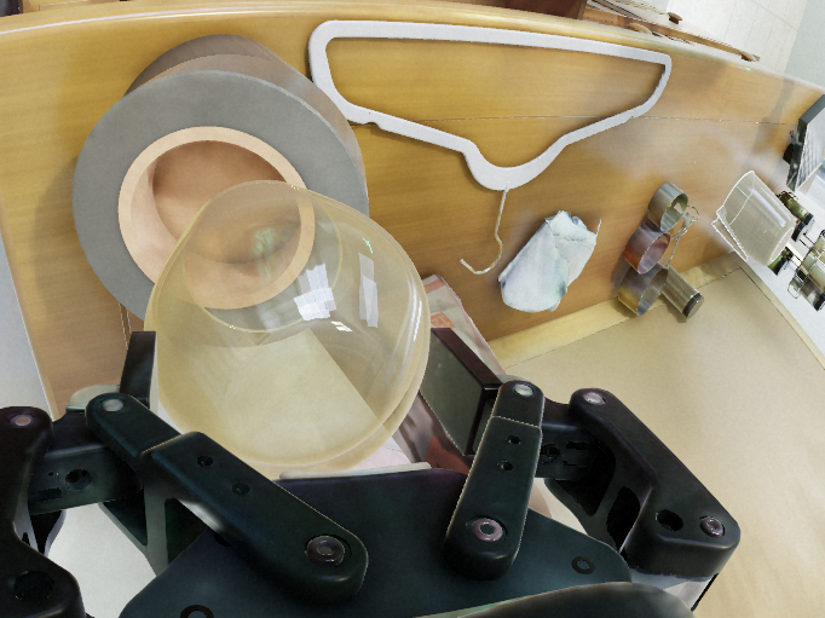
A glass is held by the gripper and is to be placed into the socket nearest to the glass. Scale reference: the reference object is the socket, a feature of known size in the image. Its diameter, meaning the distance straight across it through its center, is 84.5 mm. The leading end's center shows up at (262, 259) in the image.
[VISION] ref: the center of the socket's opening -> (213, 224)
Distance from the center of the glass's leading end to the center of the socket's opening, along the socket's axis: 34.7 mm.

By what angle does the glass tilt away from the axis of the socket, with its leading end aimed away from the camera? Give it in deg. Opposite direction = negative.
12
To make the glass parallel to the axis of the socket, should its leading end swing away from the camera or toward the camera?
Toward
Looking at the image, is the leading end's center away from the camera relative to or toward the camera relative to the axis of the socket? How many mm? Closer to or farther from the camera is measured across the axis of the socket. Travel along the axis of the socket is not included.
10.7 mm toward
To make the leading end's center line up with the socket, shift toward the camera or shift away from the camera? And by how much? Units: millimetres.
10.7 mm away
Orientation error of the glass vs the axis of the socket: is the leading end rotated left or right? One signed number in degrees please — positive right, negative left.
-11
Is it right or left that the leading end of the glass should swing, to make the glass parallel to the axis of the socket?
Right
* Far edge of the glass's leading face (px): (237, 329)
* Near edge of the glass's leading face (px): (289, 182)
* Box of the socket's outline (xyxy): [130, 141, 300, 298]
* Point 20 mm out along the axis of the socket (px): (204, 242)
